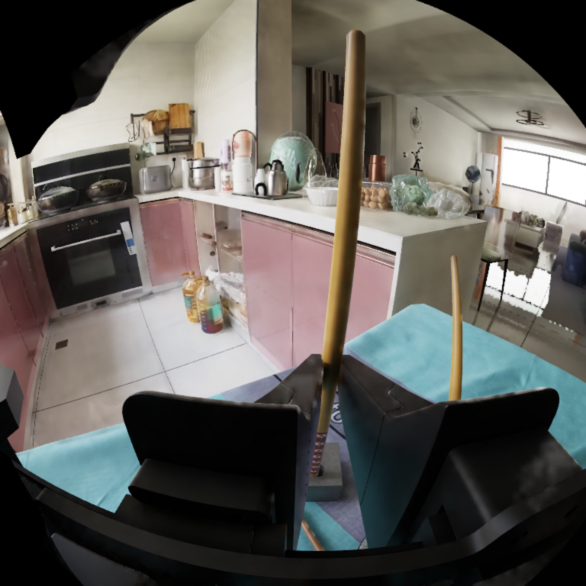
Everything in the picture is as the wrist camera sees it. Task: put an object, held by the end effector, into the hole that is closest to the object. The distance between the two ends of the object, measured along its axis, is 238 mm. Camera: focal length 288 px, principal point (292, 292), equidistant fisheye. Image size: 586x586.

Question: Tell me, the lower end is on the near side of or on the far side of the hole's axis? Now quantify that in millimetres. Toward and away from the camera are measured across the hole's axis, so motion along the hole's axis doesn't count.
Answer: 3.3 mm to the near side

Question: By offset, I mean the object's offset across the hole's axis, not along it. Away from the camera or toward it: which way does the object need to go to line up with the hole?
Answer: away
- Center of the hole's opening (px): (316, 470)
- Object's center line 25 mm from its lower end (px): (315, 462)

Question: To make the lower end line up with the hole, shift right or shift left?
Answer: Right

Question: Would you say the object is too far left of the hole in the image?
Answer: Yes
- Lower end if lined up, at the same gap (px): (317, 469)
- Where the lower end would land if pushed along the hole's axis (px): (313, 473)
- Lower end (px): (313, 472)

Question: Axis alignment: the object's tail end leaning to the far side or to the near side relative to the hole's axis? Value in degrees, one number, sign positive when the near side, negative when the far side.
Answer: 12

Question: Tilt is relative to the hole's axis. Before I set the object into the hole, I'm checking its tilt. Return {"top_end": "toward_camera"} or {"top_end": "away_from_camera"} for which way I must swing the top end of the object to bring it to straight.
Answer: {"top_end": "away_from_camera"}
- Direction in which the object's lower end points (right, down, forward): [0.01, 0.79, 0.61]
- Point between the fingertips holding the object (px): (326, 367)
